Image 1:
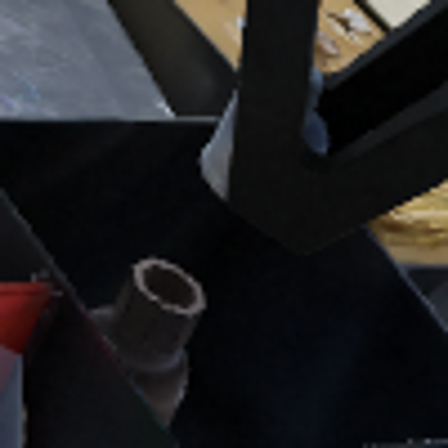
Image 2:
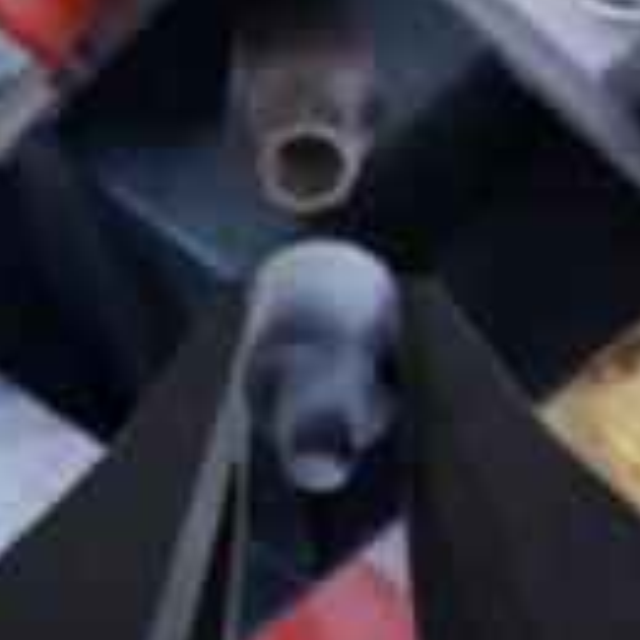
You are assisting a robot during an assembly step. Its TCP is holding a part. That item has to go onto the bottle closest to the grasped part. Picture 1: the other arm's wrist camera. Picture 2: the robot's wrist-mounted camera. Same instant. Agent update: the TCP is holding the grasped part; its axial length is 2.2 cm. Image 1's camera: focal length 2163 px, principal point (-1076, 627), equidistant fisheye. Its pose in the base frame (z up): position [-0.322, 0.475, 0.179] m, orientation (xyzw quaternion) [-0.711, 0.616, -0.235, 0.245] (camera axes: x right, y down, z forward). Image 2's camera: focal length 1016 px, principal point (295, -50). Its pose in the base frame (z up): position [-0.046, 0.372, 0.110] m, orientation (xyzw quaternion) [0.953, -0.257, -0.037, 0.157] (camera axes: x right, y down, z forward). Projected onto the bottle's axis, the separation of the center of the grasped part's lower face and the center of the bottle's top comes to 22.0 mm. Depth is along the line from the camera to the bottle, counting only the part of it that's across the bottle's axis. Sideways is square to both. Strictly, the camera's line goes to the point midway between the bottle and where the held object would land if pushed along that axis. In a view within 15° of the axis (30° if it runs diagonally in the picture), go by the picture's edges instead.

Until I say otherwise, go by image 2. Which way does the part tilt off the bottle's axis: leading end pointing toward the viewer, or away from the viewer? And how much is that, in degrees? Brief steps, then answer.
Leading end at (325, 307)
20 mm back along its center line: (320, 452)
If it were straight, that would be at (334, 454)
The difference has a component of 2.9 px toward the viewer
At about 8.97 px/mm, that's 2.9 / 8.97 = 0.3 mm
Its back end leans asin(0.3 / 20) = 1° that way, so its leading end points away from the viewer
Answer: away, 1°
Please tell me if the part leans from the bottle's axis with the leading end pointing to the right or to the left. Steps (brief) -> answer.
Leading end at (325, 307)
20 mm back along its center line: (320, 452)
If it were straight, that would be at (334, 454)
The difference has a component of 14.2 px to the left
At about 11.35 px/mm, that's 14.2 / 11.35 = 1.3 mm
Its back end leans asin(1.3 / 20) = 4° that way, so its leading end points to the right
Answer: right
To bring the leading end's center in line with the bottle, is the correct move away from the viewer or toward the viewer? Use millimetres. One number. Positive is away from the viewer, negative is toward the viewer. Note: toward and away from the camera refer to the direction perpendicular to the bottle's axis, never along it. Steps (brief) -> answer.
Image 2: leading end at (325, 307), bottle at (308, 167)
Image 1: leading end at (250, 183), bottle at (169, 286)
Let g be the gap along the axis, d the offset away from image 2's camera, and s the offset to the right in image 2
s ≈ 1.3 mm
In image 2 it looks 14.7 mm out along the axis: 0.51 g + 0.86 d - 0.01 s = 14.7
In image 1 it looks 19.6 mm out along the axis: 0.85 g + 0.06 d + 0.52 s = 19.6
Solving: g = 22.0 mm, d = 4.1 mm
Answer: -4.1
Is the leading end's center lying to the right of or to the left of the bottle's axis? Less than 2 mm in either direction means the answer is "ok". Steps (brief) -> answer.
Leading end at (325, 307), bottle at (308, 167)
Gap along the axis ≈ 22.0 mm
Pushed straight on, it lands at (319, 194)
Its miss has a component of 10.0 px to the right
Scale that way ≈ 7.89 px/mm
Offset = 10.0 / 7.89 = 1.3 mm
Answer: ok
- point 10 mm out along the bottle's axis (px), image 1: (194, 236)
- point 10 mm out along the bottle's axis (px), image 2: (309, 211)
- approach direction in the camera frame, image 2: [-0.01, -0.32, 0.95]
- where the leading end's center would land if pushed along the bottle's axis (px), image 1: (193, 294)
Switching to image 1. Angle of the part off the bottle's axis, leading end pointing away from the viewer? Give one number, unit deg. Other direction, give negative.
4
